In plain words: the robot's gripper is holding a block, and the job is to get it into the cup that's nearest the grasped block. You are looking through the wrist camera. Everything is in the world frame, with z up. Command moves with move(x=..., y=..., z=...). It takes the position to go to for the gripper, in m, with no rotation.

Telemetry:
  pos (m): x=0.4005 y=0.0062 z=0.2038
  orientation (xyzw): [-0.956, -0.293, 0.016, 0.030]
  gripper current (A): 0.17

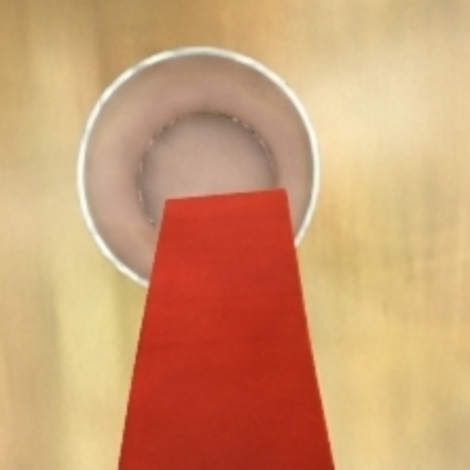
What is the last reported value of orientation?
[-0.956, -0.293, 0.016, 0.030]
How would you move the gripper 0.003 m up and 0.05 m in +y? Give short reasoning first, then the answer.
Now at x=0.4005 y=0.0062 z=0.2038
Move by x=0.0000 y=0.0500 z=0.0030
x: 0.4005 + 0.0000 = 0.4005
y: 0.0062 + 0.0500 = 0.0562
z: 0.2038 + 0.0030 = 0.2068
Answer: move(x=0.4005, y=0.0562, z=0.2068)
